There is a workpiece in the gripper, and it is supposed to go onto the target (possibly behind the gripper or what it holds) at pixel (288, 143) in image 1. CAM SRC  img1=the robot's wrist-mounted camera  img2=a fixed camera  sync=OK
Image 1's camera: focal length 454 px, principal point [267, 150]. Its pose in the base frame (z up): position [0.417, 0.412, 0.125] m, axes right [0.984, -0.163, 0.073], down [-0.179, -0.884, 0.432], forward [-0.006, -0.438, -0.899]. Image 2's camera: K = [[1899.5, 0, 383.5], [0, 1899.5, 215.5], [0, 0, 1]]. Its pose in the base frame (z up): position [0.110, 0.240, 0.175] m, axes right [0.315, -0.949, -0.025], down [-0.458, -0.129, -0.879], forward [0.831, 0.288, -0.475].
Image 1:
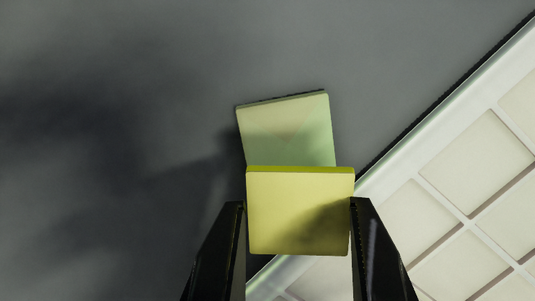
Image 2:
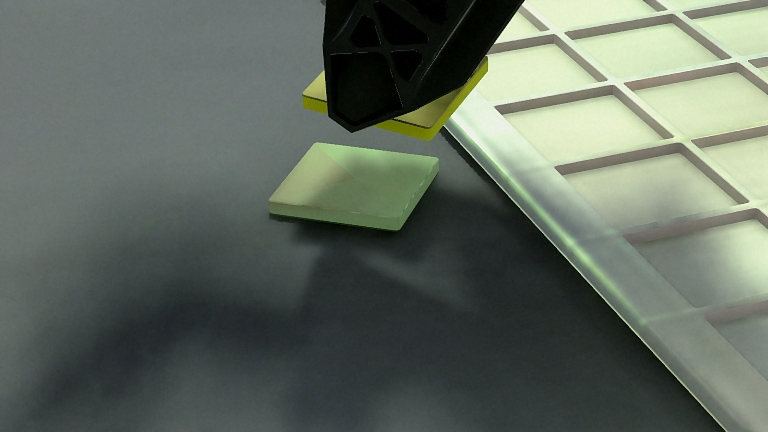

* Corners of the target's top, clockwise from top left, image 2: [314, 141], [440, 156], [398, 218], [266, 200]
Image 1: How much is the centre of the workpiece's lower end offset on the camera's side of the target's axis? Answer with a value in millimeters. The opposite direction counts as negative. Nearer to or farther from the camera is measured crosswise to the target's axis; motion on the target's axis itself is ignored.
-9.2
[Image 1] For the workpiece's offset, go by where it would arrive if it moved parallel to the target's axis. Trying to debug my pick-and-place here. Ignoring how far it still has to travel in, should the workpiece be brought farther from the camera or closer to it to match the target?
Closer
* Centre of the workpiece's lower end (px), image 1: [299, 208]
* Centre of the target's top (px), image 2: [355, 178]
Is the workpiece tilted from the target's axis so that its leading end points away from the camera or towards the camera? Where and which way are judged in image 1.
Towards
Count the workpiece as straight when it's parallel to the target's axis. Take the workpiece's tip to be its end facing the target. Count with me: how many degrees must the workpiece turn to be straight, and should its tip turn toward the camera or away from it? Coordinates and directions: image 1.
2 degrees, away from the camera.
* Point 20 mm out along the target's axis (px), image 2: [351, 85]
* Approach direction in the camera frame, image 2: [0.03, 0.88, 0.48]
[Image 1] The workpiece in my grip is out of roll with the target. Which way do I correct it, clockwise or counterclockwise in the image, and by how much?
Counterclockwise, by 8°.
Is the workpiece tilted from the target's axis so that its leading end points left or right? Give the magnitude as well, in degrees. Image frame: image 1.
8 degrees right
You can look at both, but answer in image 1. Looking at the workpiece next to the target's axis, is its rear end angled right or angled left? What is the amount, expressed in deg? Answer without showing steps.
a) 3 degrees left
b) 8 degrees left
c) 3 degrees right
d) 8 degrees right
b
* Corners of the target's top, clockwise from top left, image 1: [234, 109], [328, 92], [337, 174], [251, 190]
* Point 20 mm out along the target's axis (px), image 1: [297, 176]
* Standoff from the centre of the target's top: 20.8 mm
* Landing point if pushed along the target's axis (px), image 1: [289, 171]
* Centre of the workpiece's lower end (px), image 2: [396, 88]
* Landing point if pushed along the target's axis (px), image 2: [398, 186]
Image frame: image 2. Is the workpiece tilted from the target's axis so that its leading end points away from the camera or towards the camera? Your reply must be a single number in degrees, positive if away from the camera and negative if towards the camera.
9
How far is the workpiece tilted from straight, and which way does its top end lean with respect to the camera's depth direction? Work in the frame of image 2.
9 degrees, top end toward the camera
